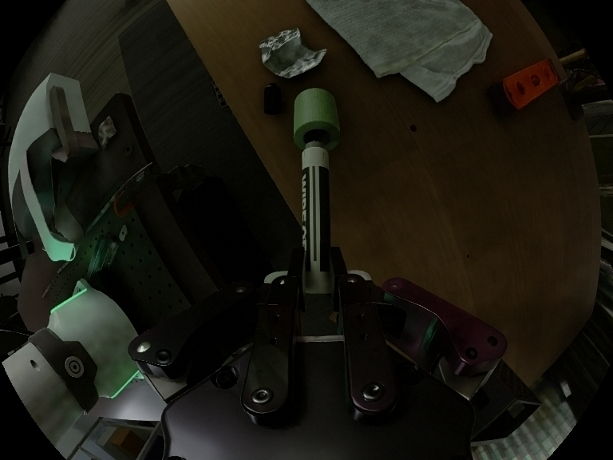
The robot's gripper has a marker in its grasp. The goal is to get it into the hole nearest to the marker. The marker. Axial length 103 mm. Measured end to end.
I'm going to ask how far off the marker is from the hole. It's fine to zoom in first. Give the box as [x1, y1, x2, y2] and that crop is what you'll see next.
[230, 80, 360, 210]
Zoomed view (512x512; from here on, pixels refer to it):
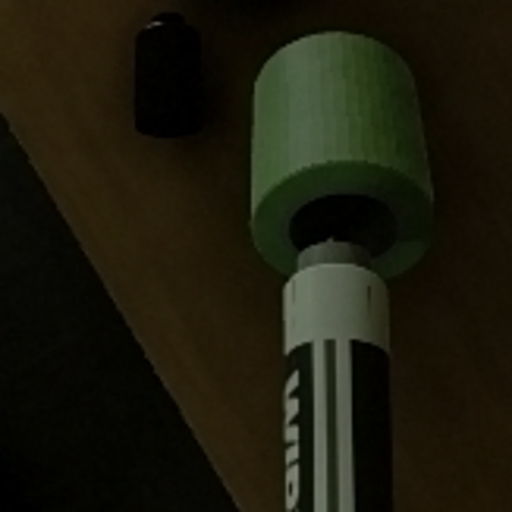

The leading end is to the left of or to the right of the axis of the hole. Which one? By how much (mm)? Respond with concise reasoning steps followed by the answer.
Leading end at (334, 239), hole at (344, 230)
Gap along the axis ≈ 5.6 mm
Pushed straight in, it lands at (333, 217)
Its miss has a component of 10.0 px left
Scale that way ≈ 5.48 px/mm
Offset = 10.0 / 5.48 = 1.8 mm
So: 1.8 mm left

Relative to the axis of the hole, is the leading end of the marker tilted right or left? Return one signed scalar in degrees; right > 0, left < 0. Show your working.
Leading end at (334, 239)
30 mm back along its center line: (337, 394)
If it were straight, that would be at (341, 375)
The difference has a component of 5.3 px left
At about 6.15 px/mm, that's 5.3 / 6.15 = 0.9 mm
Its tail end leans asin(0.9 / 30) = 2° that way, so its leading end points right
So: 2

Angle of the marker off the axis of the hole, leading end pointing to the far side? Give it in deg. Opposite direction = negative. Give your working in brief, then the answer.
If it were straight, the marker would be seen about 47° from end-on
It's seen about 59° from end-on
Its tail end leans 59 - 47 = 12° to the far side, so its leading end points to the near side
So: -12

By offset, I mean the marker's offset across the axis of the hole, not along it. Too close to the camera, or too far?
Too close.

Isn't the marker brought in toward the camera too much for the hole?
Yes

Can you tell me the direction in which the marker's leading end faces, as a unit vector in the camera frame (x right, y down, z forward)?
[0.00, -0.99, 0.15]
